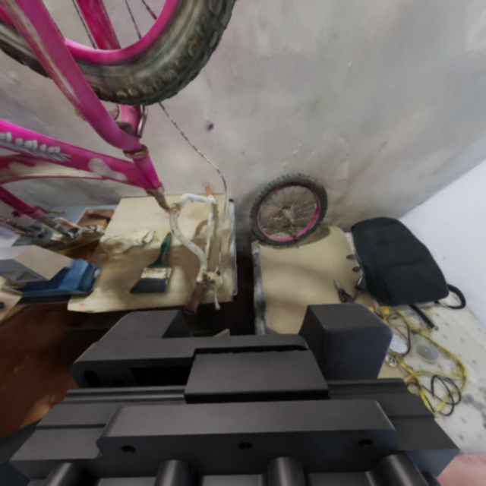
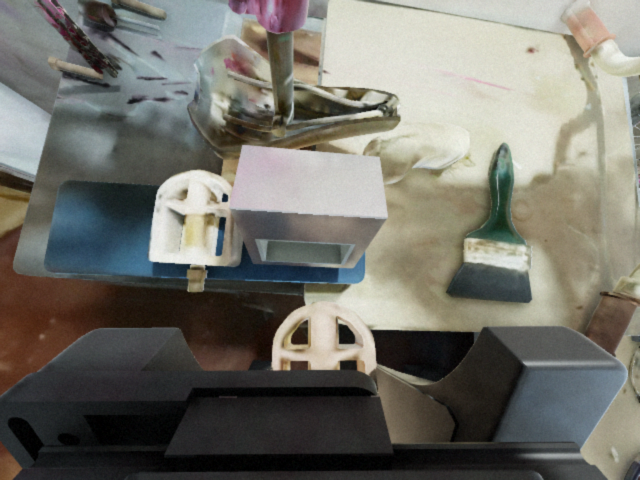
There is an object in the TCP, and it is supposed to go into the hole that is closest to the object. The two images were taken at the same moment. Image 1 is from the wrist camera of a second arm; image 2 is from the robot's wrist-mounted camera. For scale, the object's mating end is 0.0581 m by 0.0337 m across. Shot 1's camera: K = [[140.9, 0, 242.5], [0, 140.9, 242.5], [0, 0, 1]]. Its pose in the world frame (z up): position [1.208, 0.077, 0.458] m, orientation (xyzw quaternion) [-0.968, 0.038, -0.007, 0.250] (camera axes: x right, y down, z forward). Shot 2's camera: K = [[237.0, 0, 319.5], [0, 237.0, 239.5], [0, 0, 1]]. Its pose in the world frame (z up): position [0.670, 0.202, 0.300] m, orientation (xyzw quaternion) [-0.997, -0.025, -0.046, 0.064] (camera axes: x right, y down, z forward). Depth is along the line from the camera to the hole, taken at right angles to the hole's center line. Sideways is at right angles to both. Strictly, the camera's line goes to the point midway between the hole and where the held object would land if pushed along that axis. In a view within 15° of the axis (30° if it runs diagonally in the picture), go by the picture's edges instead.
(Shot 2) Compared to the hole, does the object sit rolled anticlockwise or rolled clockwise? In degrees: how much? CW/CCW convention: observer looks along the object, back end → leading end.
6° anticlockwise

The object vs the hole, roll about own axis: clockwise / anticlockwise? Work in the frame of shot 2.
anticlockwise

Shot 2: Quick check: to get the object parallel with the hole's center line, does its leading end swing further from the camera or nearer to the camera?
further

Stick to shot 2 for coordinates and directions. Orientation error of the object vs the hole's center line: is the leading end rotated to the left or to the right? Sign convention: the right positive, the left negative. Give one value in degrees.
-1
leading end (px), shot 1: (7,288)
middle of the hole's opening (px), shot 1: (19,275)
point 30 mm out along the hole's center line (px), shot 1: (4,286)
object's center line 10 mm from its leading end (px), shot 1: (2,292)
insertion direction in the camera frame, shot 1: [-0.07, -0.67, 0.74]
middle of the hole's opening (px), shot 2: (304,253)
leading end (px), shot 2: (322,303)
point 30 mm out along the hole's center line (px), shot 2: (303,293)
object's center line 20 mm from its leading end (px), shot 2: (323,335)
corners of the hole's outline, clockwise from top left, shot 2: (259,240), (350,245), (341,264), (265,260)
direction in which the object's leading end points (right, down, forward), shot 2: [-0.01, -0.94, 0.34]
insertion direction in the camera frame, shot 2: [0.01, -0.90, 0.44]
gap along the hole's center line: 36 mm
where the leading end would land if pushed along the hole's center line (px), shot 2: (323,253)
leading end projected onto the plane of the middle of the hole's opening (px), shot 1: (24,274)
